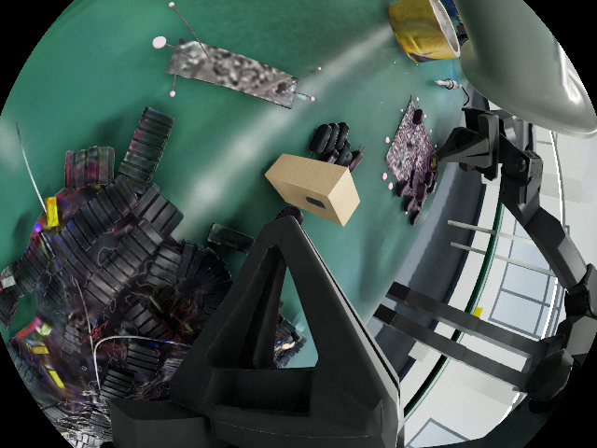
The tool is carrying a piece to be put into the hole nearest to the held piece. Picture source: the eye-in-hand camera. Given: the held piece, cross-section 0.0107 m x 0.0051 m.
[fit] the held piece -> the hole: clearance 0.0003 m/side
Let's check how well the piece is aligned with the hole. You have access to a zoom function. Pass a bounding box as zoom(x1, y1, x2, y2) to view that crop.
zoom(260, 140, 360, 240)
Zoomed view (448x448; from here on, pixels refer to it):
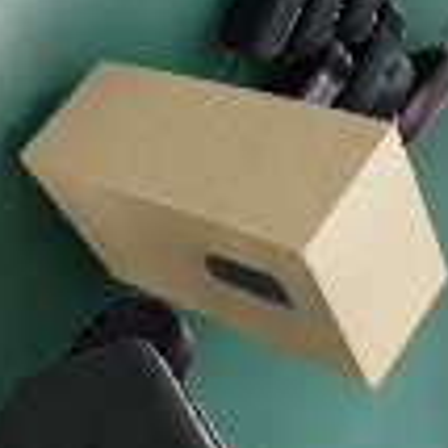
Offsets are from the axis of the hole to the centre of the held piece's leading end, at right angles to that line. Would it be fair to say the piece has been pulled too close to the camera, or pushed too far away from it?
pulled
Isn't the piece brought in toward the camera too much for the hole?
Yes
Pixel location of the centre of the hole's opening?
[244, 278]
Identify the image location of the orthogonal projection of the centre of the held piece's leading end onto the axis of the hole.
[197, 342]
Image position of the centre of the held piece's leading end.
[165, 309]
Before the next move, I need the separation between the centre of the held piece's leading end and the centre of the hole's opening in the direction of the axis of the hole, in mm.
8.6 mm
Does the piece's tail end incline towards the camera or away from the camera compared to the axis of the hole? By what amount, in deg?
0°
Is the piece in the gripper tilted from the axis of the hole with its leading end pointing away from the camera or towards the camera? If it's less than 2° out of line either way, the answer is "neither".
neither
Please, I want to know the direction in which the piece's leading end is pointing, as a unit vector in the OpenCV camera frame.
[0.58, -0.79, 0.21]
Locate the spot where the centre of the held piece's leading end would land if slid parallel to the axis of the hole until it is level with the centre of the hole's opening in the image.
[214, 244]
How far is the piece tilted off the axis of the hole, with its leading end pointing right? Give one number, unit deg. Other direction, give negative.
0
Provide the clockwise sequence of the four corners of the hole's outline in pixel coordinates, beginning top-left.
[194, 247], [277, 278], [295, 310], [215, 278]
